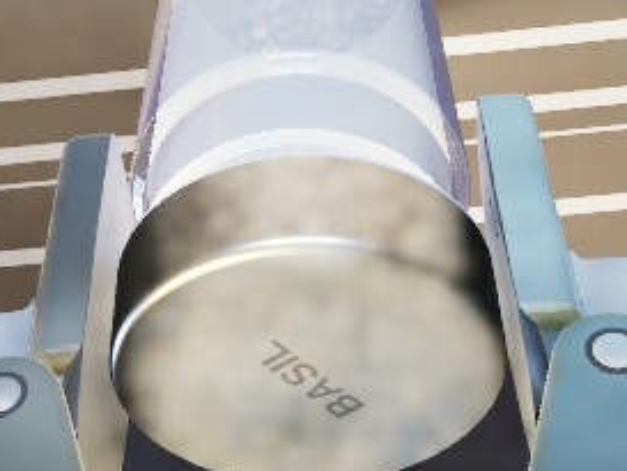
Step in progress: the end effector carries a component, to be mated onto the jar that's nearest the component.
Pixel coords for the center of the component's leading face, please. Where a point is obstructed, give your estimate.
(304, 282)
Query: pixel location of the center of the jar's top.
(299, 206)
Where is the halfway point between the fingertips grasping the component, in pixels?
(300, 163)
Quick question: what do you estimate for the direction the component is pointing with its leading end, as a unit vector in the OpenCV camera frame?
[0.01, -0.63, 0.78]
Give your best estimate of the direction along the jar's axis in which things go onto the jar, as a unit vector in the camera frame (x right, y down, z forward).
[0.02, -0.47, 0.88]
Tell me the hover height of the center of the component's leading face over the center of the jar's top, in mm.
12.7 mm
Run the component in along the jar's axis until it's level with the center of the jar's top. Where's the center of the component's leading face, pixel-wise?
(303, 217)
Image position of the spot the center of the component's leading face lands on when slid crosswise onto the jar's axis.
(300, 270)
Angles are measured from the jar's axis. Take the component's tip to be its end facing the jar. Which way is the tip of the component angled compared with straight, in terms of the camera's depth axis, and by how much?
Toward the camera, 11°
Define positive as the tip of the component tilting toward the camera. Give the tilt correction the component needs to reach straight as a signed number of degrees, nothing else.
-11
